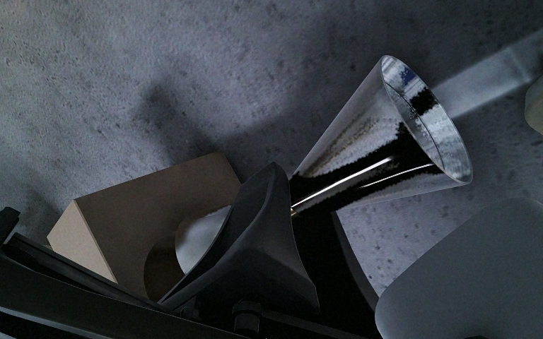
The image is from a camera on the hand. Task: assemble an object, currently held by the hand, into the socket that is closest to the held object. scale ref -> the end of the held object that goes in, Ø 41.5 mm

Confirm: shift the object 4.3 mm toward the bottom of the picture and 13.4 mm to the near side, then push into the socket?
No. Tilt the object's rear end 8° to the near side, pivoting on its leading end. Then make that move, and guide it straight in.
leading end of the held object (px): (213,251)
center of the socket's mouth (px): (190,276)
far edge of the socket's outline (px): (225,255)
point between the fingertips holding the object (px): (287,191)
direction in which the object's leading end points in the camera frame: [-0.66, 0.48, 0.57]
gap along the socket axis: 5.2 mm
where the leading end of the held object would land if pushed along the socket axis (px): (208,254)
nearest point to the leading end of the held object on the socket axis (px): (196,273)
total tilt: 8°
